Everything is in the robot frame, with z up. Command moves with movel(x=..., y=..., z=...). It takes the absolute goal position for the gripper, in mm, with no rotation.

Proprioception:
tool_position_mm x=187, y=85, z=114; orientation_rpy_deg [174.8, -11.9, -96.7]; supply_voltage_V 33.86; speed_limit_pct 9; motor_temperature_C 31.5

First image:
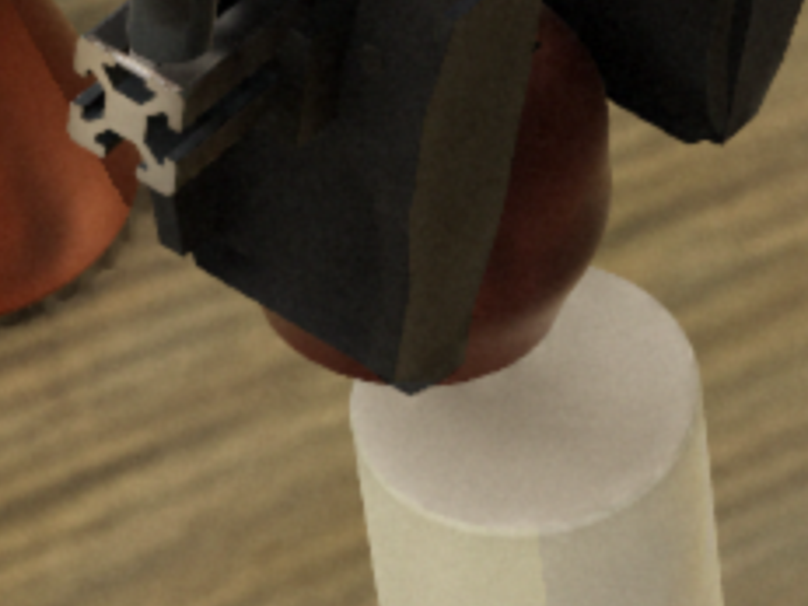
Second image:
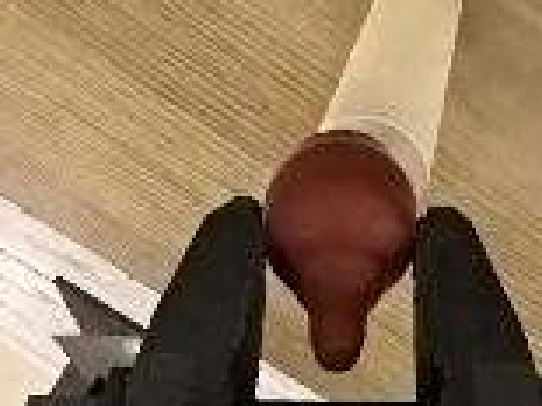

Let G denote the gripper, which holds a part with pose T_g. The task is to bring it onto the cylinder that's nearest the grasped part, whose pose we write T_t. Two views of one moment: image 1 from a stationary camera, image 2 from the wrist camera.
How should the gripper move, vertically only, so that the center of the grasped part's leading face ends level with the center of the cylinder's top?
movel(x=187, y=85, z=102)

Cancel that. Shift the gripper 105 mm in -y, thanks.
movel(x=187, y=-20, z=114)
